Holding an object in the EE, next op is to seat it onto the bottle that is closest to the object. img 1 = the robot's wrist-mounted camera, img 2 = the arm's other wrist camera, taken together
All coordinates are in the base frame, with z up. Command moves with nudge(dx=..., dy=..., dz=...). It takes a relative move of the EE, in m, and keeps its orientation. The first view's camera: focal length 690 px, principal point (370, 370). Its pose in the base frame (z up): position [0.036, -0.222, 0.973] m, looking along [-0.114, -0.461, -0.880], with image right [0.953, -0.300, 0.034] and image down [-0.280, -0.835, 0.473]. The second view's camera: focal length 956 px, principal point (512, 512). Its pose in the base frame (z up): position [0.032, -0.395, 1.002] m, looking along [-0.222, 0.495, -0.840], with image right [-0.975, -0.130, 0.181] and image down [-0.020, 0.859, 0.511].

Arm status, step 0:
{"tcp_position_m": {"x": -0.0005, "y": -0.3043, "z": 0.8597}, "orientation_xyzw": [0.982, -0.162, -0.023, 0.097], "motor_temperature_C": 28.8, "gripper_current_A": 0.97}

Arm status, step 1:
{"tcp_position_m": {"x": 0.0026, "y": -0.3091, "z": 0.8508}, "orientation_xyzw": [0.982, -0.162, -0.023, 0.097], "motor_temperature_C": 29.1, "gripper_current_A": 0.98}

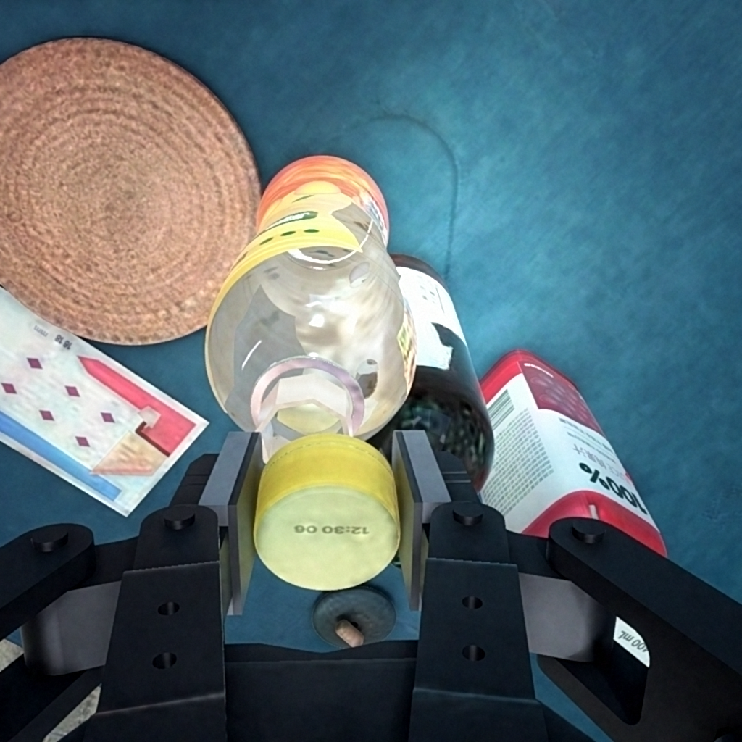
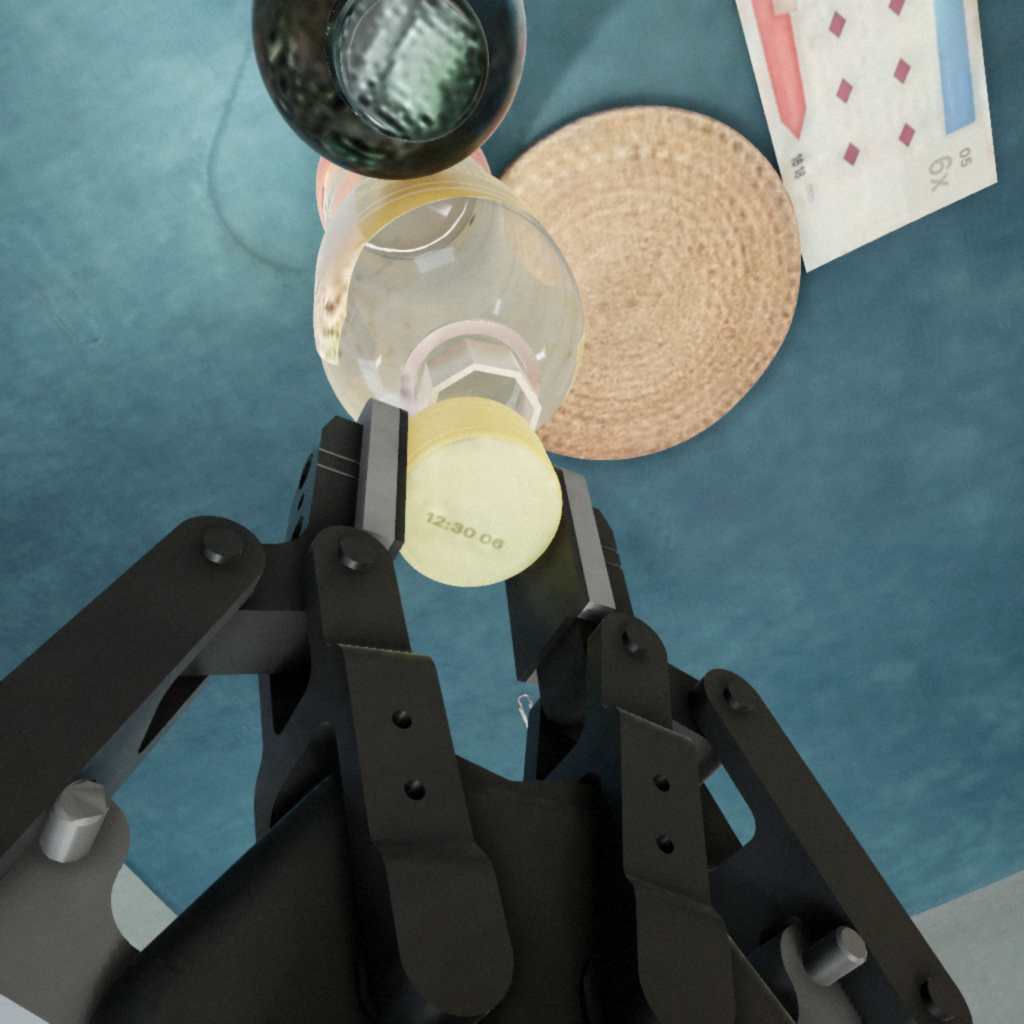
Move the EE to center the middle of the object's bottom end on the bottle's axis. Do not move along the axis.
nudge(dx=-0.0070, dy=-0.0004, dz=0.0000)
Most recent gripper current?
0.98 A
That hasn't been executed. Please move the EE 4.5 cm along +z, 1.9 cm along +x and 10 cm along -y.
nudge(dx=0.0190, dy=-0.1000, dz=0.0450)
